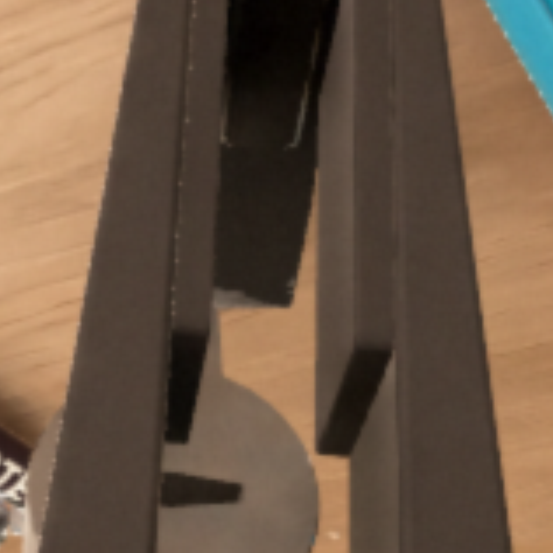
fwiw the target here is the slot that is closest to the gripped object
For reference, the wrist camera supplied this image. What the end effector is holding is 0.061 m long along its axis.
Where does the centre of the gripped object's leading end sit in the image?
(226, 308)

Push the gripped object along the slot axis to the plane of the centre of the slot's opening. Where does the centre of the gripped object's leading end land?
(203, 424)

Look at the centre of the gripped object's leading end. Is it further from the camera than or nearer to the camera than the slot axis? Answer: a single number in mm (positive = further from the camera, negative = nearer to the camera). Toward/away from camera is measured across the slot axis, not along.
10

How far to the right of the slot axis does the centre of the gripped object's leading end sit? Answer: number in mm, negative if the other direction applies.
2

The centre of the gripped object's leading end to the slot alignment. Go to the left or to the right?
left

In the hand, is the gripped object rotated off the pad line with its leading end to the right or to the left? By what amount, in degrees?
0 degrees

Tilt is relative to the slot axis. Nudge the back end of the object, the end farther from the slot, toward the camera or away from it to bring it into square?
Away from it

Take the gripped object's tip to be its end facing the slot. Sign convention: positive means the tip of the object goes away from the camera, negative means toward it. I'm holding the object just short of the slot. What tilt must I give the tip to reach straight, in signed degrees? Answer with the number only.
-3
